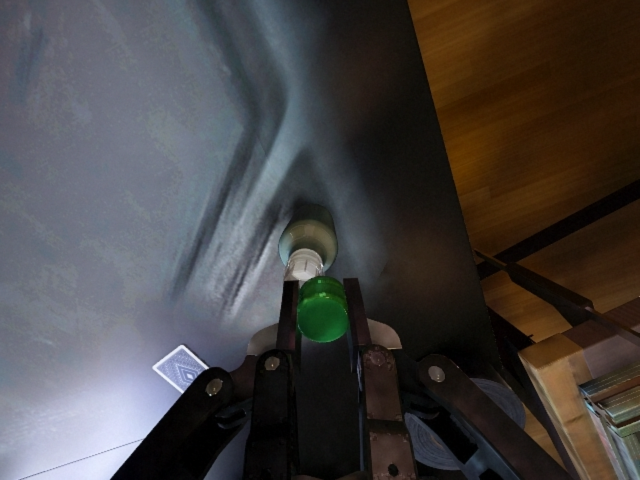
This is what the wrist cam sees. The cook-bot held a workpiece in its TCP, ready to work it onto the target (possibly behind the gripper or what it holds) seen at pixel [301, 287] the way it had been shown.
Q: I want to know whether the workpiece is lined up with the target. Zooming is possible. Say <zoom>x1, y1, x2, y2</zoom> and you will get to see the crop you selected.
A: <zoom>280, 220, 430, 370</zoom>
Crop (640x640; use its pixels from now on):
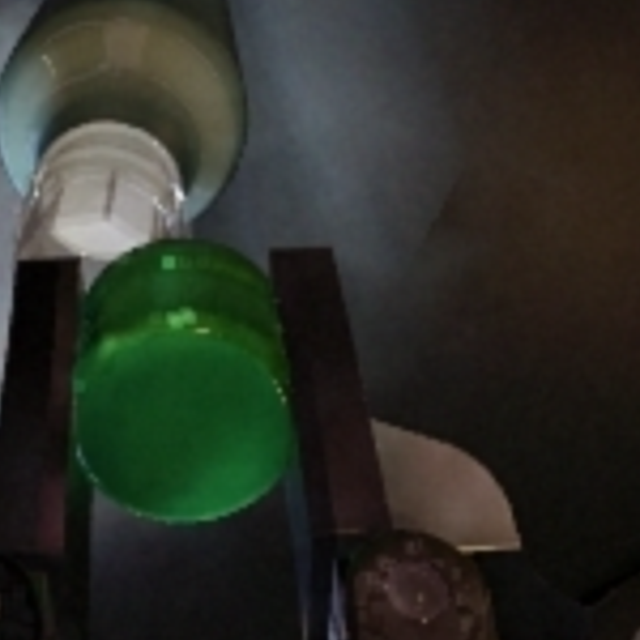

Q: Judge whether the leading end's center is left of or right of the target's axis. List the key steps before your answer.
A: Leading end at (182, 331), target at (91, 286)
Gap along the axis ≈ 6.9 mm
Pushed straight on, it lands at (182, 304)
Its miss has a component of 92.2 px right
Scale that way ≈ 7.91 px/mm
Offset = 92.2 / 7.91 = 11.7 mm
Answer: Right

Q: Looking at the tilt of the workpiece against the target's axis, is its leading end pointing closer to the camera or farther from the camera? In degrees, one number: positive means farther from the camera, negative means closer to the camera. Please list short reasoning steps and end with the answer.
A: Leading end at (182, 331)
10 mm back along its center line: (182, 376)
If it were straight, that would be at (182, 376)
The difference has a component of 0.3 px closer to the camera
At about 7.94 px/mm, that's 0.3 / 7.94 = 0.0 mm
Its rear end leans asin(0.0 / 10) = 0° that way
Answer: 0

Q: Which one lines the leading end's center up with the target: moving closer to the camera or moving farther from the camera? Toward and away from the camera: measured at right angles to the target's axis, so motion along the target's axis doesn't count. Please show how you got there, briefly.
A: Leading end at (182, 331), target at (91, 286)
Gap along the axis ≈ 6.9 mm
Pushed straight on, it lands at (182, 304)
Its miss has a component of 10.3 px farther from the camera
Scale that way ≈ 7.15 px/mm
Offset = 10.3 / 7.15 = 1.4 mm
Answer: Closer
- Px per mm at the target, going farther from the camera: 7.2
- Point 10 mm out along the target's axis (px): (84, 325)
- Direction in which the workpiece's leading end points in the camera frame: [0.01, -0.27, 0.96]
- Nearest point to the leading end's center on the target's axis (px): (86, 312)
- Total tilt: 0°
